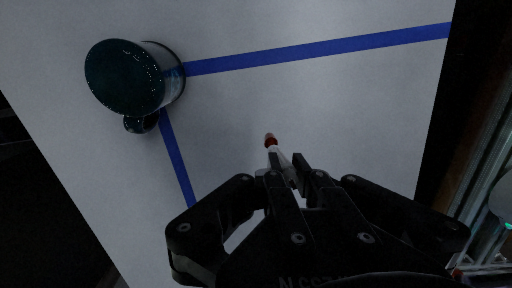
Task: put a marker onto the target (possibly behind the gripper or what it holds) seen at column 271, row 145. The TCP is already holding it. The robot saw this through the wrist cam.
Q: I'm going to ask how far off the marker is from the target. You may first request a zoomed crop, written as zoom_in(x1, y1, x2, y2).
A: zoom_in(230, 110, 330, 210)
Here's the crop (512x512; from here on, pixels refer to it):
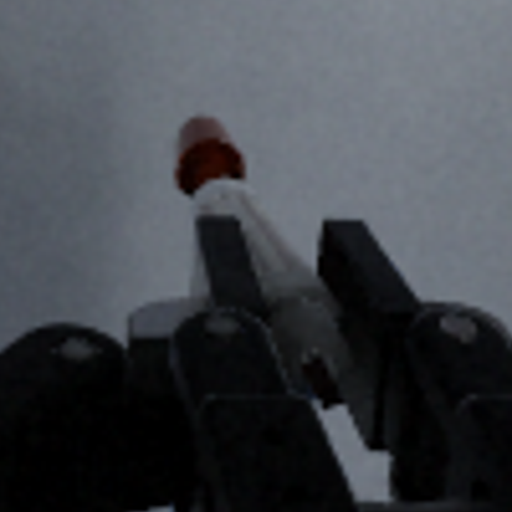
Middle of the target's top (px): (213, 179)
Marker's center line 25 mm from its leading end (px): (238, 238)
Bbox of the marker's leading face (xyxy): [187, 177, 260, 249]
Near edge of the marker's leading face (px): (213, 179)
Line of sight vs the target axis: 24.8°
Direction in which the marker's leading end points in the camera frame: [-0.04, -0.18, 0.98]
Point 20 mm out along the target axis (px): (222, 212)
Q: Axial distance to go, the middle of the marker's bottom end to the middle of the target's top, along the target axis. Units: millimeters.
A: Can't tell exactly at this size: probably 0 to 27 mm. A closer look would settle it.
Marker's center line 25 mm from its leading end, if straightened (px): (237, 263)
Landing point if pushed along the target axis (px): (214, 178)
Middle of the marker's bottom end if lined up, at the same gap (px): (222, 214)
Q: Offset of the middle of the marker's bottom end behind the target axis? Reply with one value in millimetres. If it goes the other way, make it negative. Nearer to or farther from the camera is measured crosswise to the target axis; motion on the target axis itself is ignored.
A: 0
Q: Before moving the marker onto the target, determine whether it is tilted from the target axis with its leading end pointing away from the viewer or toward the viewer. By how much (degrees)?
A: 12.9° away
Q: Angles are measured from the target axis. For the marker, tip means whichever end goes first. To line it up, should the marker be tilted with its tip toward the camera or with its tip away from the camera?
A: Tilt it 12.9° with its tip toward the camera.
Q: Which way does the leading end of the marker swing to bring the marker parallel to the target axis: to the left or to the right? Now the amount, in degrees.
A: 3.5° right
